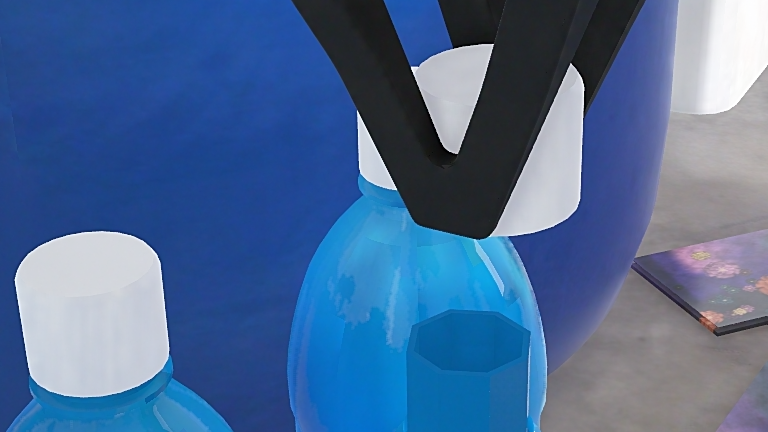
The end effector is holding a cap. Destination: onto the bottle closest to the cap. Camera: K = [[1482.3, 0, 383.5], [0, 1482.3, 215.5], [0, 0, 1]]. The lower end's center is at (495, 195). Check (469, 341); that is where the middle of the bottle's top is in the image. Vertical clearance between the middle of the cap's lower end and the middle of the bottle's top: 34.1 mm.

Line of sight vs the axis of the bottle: 57.4°
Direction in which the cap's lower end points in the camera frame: [0.03, 0.88, 0.47]
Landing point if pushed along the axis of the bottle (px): (492, 352)

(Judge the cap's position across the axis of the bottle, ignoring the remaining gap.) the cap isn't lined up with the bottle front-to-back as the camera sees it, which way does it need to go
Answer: back, away from the camera

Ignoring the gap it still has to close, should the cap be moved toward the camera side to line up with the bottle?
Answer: No

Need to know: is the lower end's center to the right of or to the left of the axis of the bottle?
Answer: Right

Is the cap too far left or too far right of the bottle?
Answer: right

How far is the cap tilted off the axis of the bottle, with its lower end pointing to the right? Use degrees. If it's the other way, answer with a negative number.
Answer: 0.5
